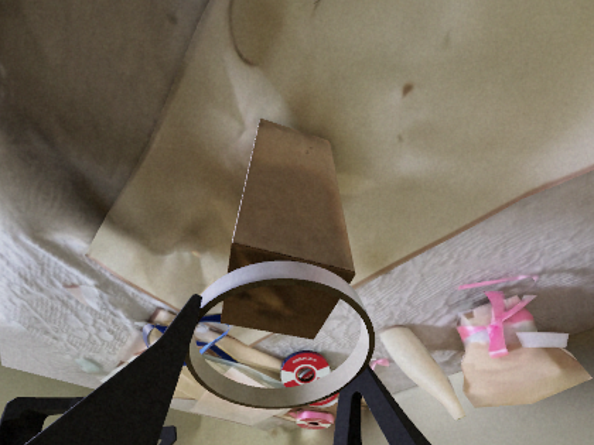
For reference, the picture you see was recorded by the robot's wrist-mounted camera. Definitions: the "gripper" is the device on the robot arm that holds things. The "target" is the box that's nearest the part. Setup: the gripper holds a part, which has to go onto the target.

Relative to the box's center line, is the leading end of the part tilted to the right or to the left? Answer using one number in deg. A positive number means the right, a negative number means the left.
-5
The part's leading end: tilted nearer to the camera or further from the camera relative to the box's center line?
further
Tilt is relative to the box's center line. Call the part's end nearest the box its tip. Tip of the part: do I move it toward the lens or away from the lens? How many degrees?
Toward the lens, 11°
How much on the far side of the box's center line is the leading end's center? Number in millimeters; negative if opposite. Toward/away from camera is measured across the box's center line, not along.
-11.5
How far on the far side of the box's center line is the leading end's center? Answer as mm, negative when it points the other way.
-11.5
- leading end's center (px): (279, 339)
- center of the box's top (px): (280, 301)
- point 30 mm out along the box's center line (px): (278, 346)
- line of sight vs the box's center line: 48 degrees
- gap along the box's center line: 34.1 mm
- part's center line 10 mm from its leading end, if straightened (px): (278, 358)
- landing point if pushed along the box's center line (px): (281, 287)
